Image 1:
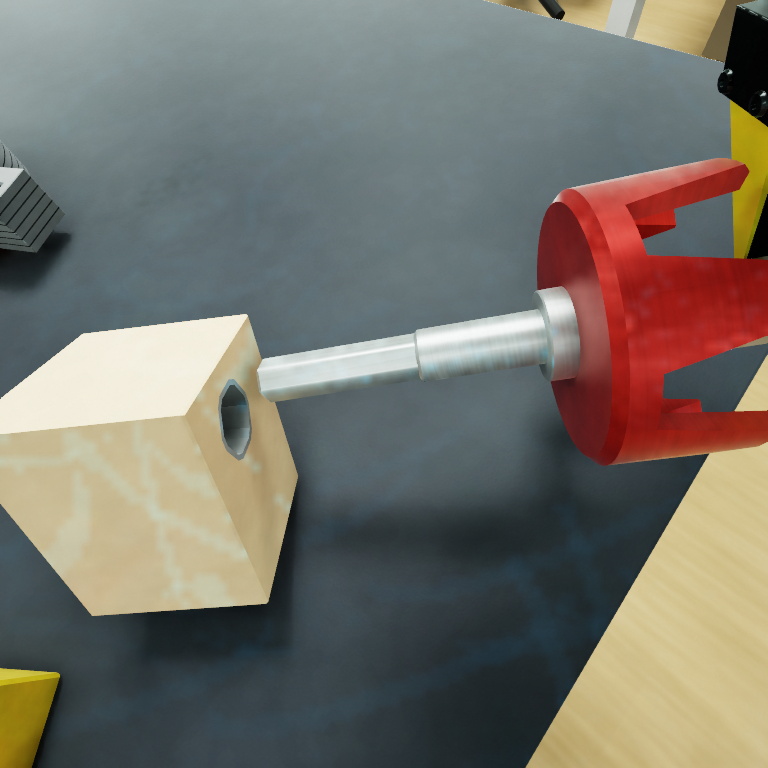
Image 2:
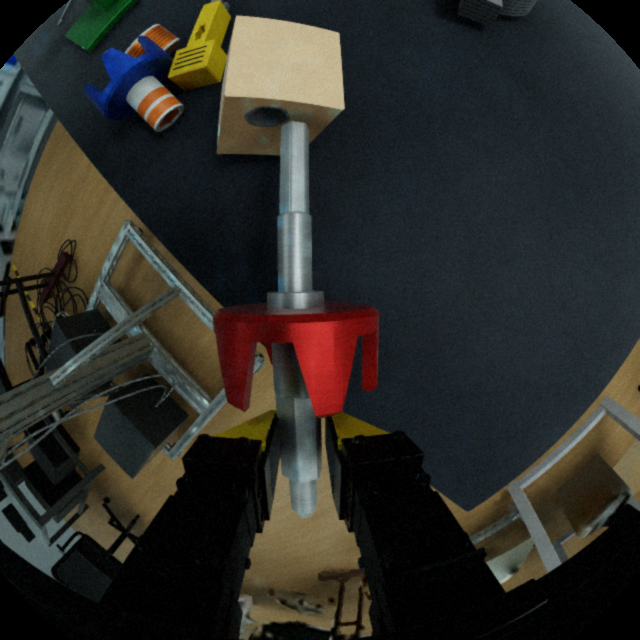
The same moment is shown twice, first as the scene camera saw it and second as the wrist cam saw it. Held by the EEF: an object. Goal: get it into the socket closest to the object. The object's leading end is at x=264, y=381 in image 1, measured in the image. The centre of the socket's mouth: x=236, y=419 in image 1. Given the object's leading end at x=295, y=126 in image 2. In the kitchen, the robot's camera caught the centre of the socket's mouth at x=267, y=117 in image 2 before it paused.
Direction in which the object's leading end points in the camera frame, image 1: [-0.98, 0.15, 0.15]
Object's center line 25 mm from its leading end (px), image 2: x=294, y=183
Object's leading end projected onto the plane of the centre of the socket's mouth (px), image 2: x=294, y=116
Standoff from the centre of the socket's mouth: 5.0 mm
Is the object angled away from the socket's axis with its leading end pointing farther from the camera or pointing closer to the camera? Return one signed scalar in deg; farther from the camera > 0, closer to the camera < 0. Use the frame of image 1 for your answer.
+4
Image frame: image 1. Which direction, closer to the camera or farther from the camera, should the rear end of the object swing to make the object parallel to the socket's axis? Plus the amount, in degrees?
4° farther
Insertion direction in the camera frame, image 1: [-0.99, 0.11, 0.08]
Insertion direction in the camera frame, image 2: [-0.02, -0.98, -0.21]
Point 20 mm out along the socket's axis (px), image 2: x=266, y=161
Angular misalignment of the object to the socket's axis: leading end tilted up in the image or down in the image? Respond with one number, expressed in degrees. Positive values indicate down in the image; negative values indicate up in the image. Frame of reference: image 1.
+3
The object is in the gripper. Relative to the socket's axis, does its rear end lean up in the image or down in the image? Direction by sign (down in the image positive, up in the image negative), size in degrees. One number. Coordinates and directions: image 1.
-3
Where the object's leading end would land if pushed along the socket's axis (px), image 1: x=244, y=383
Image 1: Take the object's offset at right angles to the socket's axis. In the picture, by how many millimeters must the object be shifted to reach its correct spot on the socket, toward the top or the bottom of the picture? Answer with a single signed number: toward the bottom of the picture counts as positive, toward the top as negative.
+8.2 mm
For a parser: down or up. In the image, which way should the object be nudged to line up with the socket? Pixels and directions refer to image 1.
down
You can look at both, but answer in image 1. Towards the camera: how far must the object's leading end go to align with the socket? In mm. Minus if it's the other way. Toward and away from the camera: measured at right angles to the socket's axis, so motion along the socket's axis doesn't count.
+7.1
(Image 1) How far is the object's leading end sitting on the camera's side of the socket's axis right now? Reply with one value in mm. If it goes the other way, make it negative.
-7.1
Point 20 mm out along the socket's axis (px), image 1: x=323, y=410
